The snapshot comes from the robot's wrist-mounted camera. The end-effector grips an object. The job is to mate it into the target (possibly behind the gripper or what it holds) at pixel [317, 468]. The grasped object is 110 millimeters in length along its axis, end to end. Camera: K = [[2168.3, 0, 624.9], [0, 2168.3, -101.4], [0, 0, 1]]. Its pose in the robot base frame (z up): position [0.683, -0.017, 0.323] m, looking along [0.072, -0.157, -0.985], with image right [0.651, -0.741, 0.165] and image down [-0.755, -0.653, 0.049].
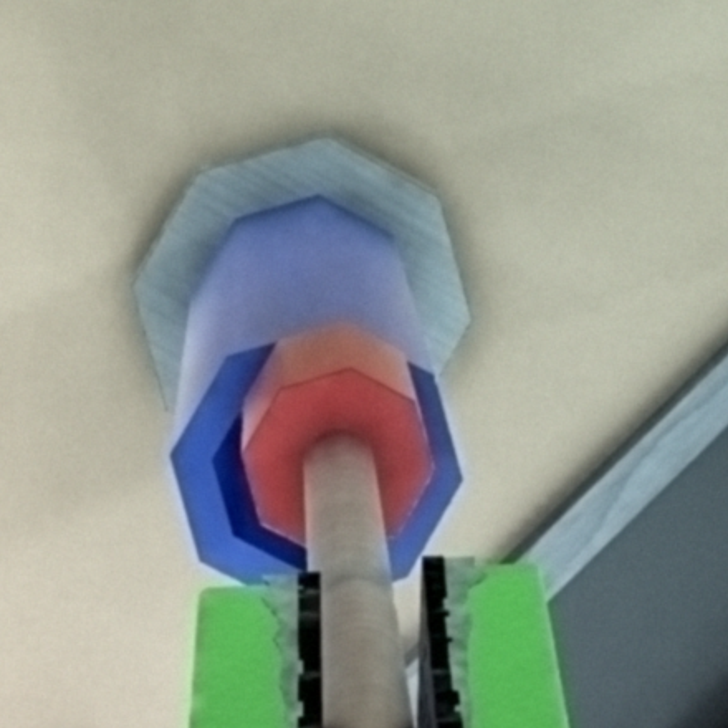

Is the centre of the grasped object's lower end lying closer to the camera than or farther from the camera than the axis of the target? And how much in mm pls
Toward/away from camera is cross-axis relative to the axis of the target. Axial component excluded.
7 mm closer
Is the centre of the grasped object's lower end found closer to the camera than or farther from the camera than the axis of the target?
Closer
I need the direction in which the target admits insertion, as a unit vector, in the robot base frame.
[0.00, 0.00, -1.00]
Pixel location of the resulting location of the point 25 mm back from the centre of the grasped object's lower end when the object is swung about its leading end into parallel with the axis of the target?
(341, 478)
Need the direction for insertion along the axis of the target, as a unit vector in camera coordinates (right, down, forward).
[-0.17, -0.05, 0.98]
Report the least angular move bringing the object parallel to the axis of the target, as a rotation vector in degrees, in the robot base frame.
[1, 0, 0]
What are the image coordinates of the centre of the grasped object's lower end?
(333, 407)
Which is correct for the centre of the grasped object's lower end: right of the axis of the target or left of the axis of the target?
Right
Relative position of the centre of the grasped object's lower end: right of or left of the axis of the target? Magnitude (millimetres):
2 mm right
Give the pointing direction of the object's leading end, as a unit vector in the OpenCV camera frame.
[-0.16, -0.04, 0.99]
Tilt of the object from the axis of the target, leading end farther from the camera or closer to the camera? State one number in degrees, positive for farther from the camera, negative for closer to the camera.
0.8
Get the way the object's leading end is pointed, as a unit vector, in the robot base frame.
[-0.01, -0.01, -1.00]
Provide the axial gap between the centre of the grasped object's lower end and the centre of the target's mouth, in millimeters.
0
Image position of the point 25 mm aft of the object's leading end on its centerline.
(339, 474)
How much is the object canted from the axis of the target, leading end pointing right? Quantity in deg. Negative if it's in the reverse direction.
0.3
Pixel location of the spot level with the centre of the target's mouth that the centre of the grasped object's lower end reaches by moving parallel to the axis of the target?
(333, 406)
